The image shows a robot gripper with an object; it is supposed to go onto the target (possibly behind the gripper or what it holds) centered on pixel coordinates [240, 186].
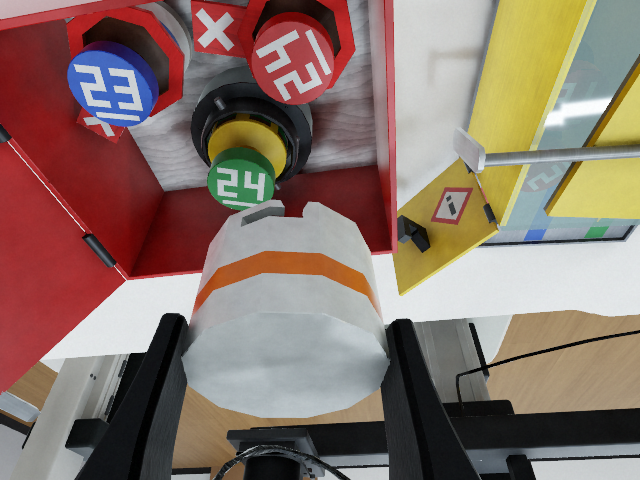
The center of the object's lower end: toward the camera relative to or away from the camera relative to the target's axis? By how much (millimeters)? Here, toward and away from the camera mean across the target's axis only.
toward, 9.1 mm
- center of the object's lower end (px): [290, 262]
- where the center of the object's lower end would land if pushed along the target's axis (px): [295, 180]

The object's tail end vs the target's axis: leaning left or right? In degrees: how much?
right, 1°
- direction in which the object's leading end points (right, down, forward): [-0.03, -0.67, 0.74]

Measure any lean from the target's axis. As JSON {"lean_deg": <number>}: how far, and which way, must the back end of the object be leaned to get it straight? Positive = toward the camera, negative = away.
{"lean_deg": -5}

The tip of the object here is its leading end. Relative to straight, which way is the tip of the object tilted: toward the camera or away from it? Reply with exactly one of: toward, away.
away

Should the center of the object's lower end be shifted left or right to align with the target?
left

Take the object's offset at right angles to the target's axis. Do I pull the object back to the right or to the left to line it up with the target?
left
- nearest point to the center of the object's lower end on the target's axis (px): [223, 268]
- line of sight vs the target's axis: 41°
